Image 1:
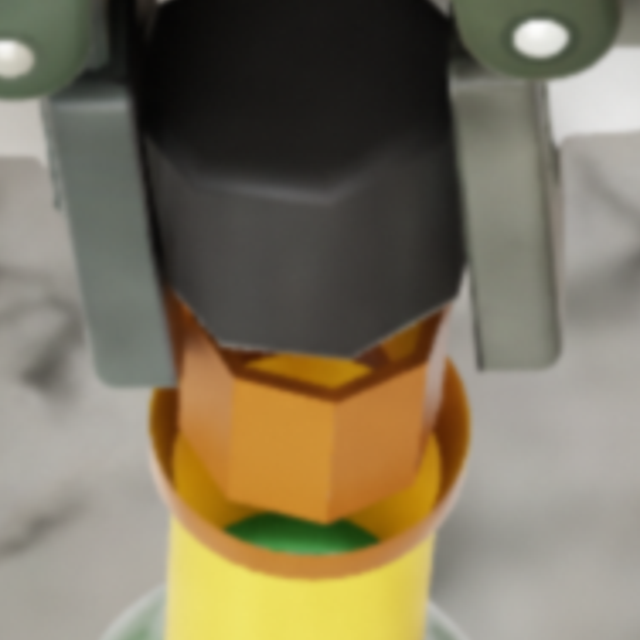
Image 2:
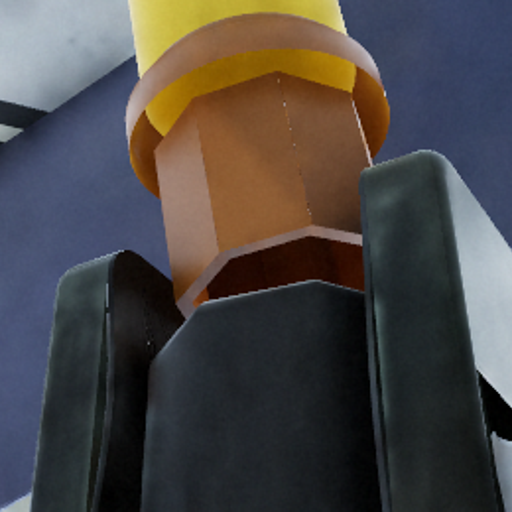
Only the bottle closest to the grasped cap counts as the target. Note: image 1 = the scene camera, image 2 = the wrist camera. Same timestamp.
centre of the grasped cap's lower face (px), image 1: (318, 242)
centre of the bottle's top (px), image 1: (319, 290)
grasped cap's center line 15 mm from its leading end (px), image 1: (302, 117)
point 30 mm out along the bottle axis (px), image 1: (336, 64)
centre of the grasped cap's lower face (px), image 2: (301, 353)
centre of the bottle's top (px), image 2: (294, 294)
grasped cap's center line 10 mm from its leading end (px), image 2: (305, 458)
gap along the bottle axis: 6.2 mm
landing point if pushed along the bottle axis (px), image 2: (289, 294)
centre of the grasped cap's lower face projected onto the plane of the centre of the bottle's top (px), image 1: (315, 287)
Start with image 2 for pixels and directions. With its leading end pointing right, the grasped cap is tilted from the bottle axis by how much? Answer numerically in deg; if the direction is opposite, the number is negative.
8
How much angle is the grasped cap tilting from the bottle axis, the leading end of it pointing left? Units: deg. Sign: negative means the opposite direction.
-8
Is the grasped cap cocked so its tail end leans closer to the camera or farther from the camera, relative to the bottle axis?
closer
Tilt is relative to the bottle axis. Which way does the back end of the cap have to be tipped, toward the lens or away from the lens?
Away from the lens
